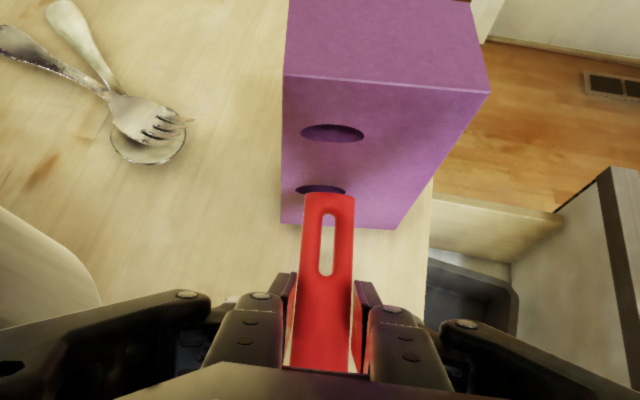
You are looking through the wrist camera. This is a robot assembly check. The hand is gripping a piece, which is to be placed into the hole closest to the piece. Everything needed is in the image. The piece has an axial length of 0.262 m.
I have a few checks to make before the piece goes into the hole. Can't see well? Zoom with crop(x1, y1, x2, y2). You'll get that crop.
crop(160, 80, 480, 400)
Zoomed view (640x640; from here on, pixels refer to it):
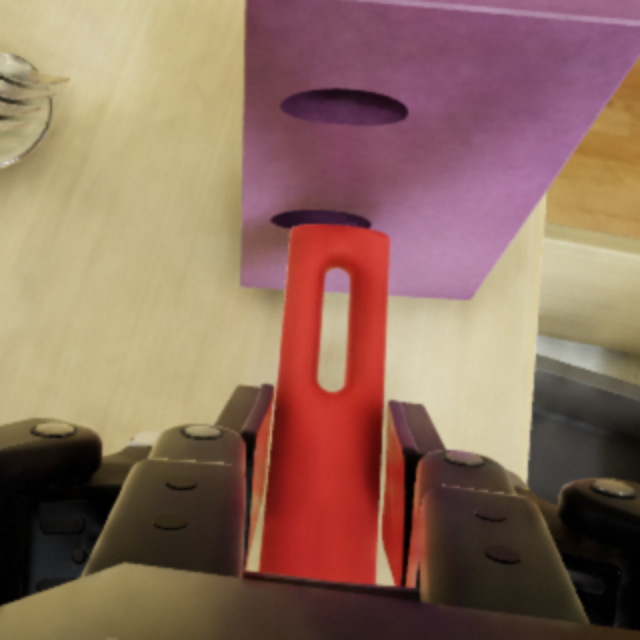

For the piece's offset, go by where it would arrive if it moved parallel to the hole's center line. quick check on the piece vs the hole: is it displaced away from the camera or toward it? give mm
toward the camera, 8.9 mm

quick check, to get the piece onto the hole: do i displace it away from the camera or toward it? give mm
away from the camera, 8.9 mm

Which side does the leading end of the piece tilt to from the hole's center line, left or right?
Right

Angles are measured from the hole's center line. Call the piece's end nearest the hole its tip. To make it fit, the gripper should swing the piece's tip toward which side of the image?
Left

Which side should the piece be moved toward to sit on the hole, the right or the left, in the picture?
left

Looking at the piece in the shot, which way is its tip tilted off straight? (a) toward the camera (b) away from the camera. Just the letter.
a
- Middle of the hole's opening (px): [321, 221]
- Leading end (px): [341, 228]
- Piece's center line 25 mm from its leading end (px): [332, 339]
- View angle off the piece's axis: 63 deg
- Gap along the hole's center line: 6.6 mm
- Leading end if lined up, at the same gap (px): [320, 246]
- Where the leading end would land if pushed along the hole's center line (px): [341, 201]
